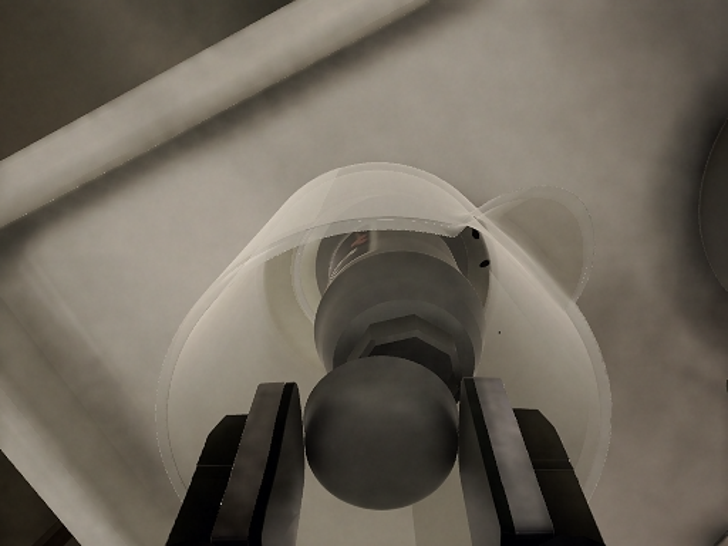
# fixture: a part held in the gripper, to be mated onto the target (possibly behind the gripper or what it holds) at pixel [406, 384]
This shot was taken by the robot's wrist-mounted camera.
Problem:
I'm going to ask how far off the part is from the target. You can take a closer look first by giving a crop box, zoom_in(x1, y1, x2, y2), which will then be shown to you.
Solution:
zoom_in(200, 220, 510, 530)
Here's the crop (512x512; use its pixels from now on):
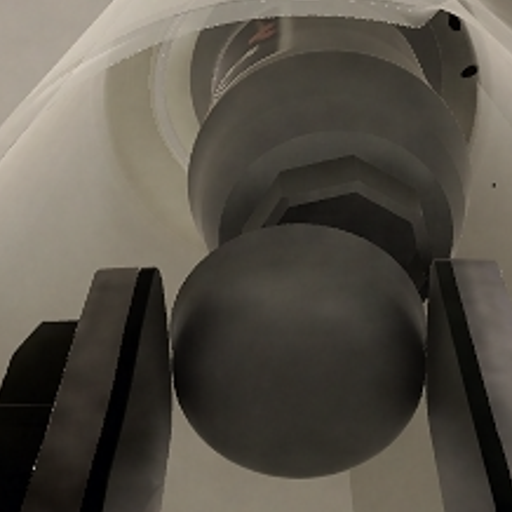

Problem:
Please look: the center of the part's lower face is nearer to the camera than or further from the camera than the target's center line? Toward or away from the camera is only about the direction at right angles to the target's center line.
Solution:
further

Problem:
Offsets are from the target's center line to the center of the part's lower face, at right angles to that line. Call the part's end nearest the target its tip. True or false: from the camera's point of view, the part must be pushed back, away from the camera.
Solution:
False

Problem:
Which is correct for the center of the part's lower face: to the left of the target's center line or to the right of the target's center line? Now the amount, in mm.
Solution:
left, 5.6 mm

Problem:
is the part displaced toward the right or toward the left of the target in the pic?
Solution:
toward the left

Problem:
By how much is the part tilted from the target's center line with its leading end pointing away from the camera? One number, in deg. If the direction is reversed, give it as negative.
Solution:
-3

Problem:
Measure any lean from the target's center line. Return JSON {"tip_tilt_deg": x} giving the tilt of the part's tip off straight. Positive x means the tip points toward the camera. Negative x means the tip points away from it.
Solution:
{"tip_tilt_deg": 3}

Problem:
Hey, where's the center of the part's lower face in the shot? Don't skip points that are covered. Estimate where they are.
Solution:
(298, 335)

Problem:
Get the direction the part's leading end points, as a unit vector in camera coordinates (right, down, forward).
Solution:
[0.01, -0.39, 0.92]

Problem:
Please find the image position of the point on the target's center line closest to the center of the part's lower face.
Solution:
(343, 299)

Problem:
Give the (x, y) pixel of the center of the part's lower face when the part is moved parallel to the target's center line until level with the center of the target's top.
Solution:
(296, 305)

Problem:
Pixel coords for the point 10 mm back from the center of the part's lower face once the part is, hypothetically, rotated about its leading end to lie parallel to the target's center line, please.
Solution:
(300, 387)
